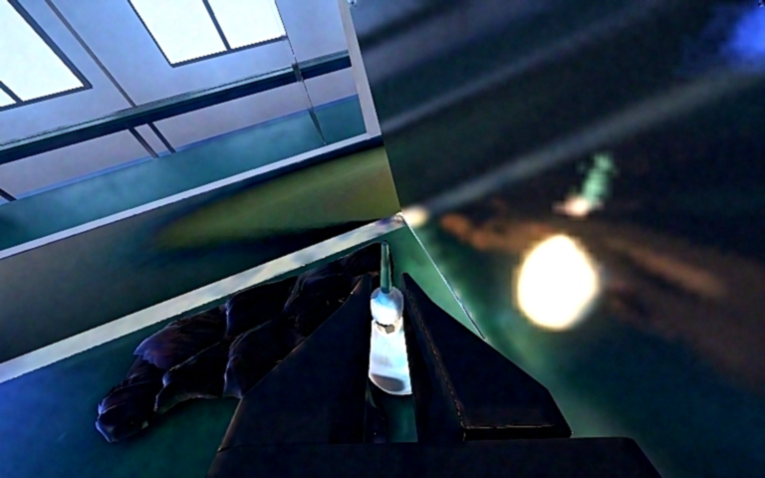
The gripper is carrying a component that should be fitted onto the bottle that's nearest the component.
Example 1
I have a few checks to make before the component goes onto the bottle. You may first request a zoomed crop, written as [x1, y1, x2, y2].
[330, 250, 440, 360]
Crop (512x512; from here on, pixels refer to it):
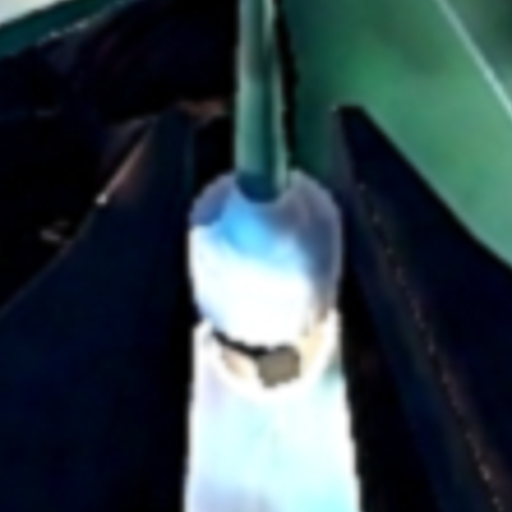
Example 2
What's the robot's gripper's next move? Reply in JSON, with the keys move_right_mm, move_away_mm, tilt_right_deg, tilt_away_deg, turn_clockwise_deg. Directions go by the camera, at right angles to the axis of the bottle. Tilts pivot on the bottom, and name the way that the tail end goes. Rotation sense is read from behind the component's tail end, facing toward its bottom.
{"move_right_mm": -1.7, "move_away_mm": 0.5, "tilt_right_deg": -8, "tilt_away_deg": 3, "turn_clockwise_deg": 0}
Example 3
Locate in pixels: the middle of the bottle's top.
[259, 304]
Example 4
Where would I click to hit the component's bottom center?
[266, 277]
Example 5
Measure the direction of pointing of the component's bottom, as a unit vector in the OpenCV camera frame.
[0.03, 0.72, 0.69]
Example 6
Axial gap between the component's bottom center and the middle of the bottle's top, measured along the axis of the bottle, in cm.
0.56 cm
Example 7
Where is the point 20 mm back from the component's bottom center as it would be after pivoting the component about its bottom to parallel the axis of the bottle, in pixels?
[230, 170]
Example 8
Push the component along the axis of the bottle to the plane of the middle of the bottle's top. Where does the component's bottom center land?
[274, 303]
